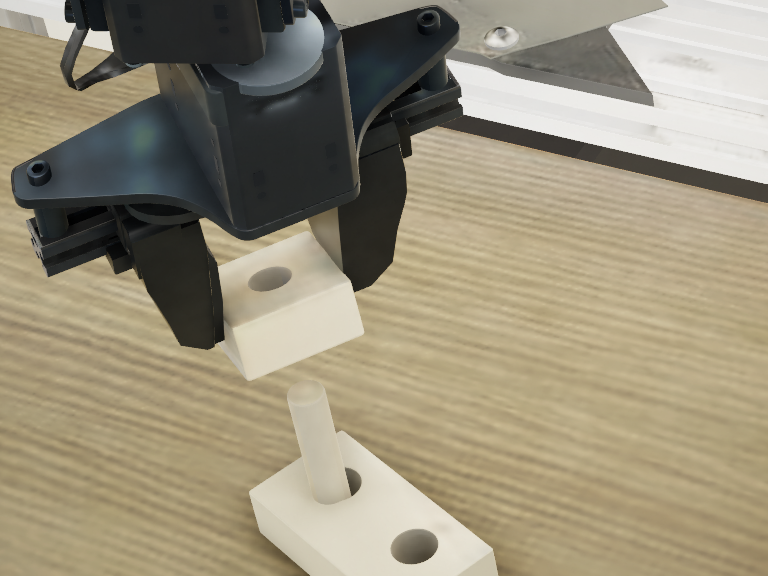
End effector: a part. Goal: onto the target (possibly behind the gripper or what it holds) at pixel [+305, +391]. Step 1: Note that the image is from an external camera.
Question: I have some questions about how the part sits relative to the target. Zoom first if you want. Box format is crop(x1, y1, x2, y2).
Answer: crop(150, 190, 390, 430)
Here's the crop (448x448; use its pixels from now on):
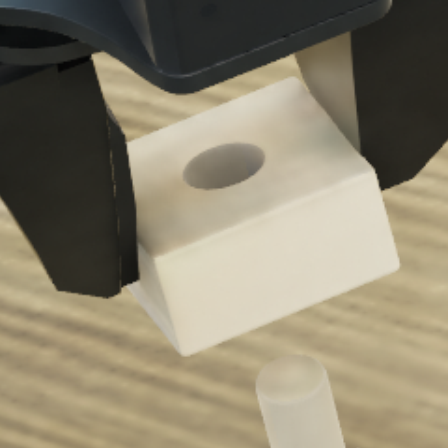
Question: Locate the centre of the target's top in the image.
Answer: [289, 376]
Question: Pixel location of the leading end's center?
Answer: [253, 265]
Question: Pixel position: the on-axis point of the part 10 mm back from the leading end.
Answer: [234, 198]
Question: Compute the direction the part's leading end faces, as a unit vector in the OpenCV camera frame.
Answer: [0.22, 0.83, 0.51]
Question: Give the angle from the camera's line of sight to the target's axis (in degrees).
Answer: 47°
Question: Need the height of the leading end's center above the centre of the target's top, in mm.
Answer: 16.2 mm
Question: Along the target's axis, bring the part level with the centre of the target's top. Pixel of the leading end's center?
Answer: [277, 358]
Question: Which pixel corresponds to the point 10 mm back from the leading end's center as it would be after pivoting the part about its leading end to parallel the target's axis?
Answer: [238, 206]
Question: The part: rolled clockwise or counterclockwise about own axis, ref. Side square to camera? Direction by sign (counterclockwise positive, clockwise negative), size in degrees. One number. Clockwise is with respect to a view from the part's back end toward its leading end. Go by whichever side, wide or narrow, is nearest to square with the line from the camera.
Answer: 12
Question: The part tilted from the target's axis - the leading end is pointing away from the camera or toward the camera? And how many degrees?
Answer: toward, 11°
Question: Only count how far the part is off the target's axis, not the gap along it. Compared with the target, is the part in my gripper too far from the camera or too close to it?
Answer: It's too far from the camera.
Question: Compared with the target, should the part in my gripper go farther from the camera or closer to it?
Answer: It should go closer to the camera.
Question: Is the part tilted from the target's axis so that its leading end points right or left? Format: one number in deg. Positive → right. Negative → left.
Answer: 1
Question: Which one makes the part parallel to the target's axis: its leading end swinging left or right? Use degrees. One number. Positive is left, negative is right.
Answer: 1
